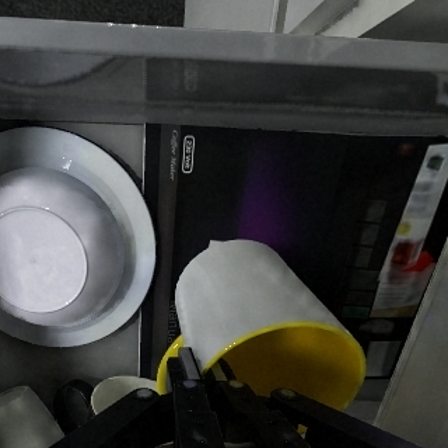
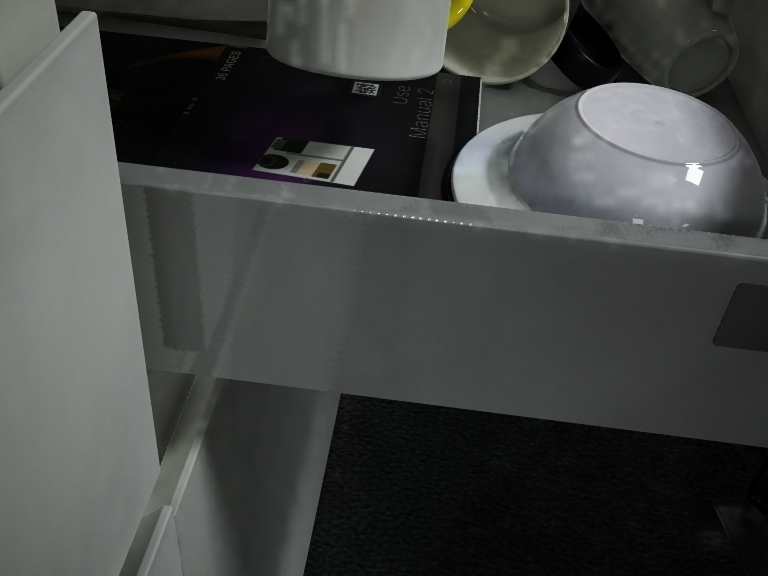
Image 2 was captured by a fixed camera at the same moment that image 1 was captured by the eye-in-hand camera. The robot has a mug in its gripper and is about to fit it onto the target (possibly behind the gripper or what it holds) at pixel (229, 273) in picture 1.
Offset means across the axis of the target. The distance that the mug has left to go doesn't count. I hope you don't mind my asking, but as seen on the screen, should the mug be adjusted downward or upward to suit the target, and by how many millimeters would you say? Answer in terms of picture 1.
Upward, 2.2 mm
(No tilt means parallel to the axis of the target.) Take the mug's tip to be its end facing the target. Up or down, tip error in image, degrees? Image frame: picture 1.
Up 12°
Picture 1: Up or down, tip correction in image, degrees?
Down 12°
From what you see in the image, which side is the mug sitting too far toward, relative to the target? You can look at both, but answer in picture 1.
The left
